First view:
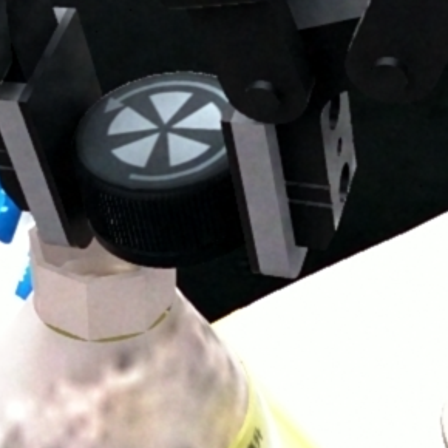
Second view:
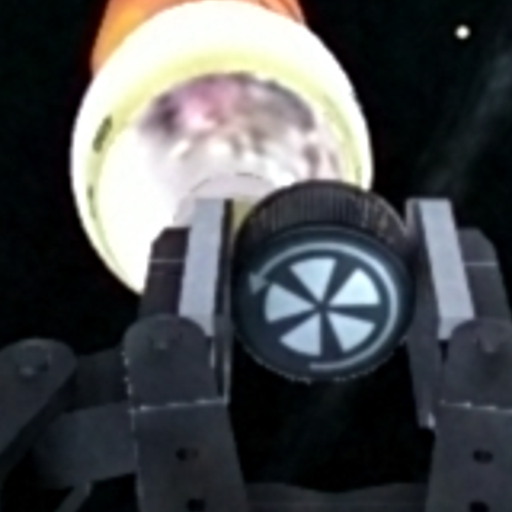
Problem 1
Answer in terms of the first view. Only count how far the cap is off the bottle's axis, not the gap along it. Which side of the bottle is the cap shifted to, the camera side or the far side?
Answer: The camera side, 2.6 mm.

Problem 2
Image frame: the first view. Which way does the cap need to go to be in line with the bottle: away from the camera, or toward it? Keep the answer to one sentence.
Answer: It needs to go away from the camera.

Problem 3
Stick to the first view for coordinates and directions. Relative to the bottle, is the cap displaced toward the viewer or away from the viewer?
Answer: Toward the viewer

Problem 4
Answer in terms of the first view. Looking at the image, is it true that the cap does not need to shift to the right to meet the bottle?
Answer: Yes

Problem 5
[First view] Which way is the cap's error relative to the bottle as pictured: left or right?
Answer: Right

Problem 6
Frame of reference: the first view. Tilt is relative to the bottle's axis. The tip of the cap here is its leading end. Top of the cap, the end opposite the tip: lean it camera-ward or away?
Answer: Away

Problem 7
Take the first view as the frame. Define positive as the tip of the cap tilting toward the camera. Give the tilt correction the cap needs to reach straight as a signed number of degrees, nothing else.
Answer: 7

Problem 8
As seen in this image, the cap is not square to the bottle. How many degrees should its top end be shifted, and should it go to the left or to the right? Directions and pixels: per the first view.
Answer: 9 degrees, to the right

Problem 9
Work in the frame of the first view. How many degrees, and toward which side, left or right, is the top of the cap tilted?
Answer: 9 degrees, left

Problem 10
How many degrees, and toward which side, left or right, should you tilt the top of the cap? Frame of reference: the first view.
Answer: 9 degrees, right
